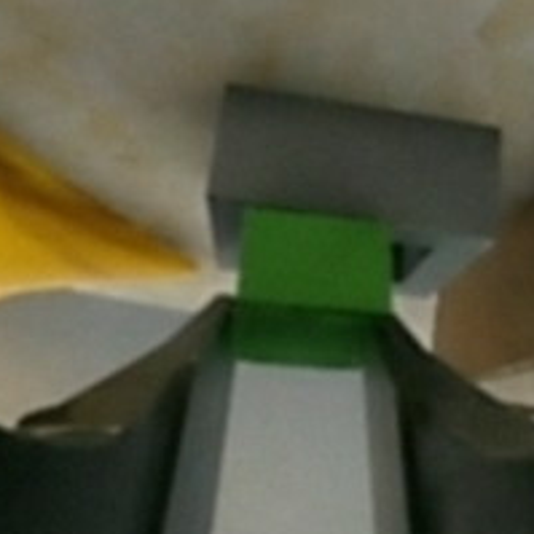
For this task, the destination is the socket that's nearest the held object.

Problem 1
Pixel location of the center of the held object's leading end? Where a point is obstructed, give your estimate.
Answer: [307, 254]
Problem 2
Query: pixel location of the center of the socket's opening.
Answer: [355, 259]
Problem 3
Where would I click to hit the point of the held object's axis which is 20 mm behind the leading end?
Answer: [304, 330]
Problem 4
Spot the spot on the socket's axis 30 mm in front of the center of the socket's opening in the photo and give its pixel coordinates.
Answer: [343, 370]
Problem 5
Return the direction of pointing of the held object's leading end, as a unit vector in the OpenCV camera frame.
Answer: [0.02, -0.86, 0.52]
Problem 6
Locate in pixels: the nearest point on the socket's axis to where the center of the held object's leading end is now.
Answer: [352, 280]
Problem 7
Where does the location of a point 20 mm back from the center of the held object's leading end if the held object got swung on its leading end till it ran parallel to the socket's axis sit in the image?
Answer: [296, 336]
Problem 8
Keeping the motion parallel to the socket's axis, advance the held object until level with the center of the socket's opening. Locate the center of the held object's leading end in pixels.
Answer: [309, 231]
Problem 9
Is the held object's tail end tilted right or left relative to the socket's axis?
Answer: right
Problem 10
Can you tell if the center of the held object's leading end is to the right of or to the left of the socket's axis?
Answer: left
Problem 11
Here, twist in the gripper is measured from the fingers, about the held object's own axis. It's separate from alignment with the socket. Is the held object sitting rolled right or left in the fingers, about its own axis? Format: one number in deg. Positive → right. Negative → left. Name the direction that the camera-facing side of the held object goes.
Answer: 9
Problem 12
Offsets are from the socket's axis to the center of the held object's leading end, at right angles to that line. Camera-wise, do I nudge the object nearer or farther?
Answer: farther
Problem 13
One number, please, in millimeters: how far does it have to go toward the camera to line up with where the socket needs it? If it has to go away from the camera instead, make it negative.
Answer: -16.8 mm
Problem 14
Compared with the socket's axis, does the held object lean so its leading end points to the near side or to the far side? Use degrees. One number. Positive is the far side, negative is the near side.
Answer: 14
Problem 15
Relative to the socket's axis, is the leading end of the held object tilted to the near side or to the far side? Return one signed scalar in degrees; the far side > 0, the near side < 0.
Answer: 14
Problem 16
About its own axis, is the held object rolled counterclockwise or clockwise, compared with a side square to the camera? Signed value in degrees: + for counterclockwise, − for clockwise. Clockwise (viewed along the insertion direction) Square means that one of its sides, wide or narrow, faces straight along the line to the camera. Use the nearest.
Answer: -8
